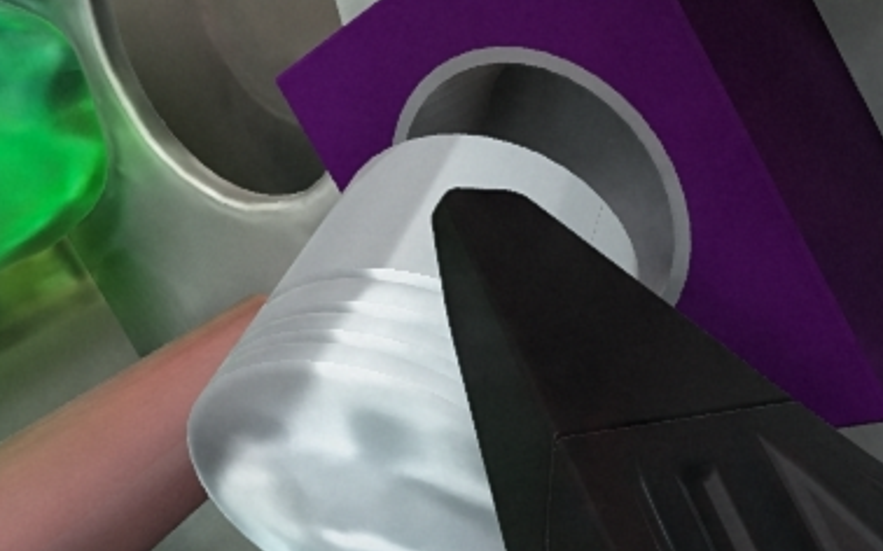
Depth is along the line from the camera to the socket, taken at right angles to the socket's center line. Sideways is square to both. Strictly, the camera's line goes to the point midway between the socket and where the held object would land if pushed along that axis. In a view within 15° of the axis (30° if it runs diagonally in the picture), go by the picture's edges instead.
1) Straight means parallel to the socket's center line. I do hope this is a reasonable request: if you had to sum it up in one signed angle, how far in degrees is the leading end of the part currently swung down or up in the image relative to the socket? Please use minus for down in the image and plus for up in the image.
+18°
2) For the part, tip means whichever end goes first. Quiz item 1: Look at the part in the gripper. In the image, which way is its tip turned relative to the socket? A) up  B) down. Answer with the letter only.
A
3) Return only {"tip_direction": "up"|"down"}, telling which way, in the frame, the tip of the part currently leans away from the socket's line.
{"tip_direction": "up"}
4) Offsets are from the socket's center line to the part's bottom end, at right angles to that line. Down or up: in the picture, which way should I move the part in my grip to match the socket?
up
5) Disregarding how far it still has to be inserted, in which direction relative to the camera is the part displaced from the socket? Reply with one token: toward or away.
away
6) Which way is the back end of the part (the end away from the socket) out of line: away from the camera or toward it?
Toward it
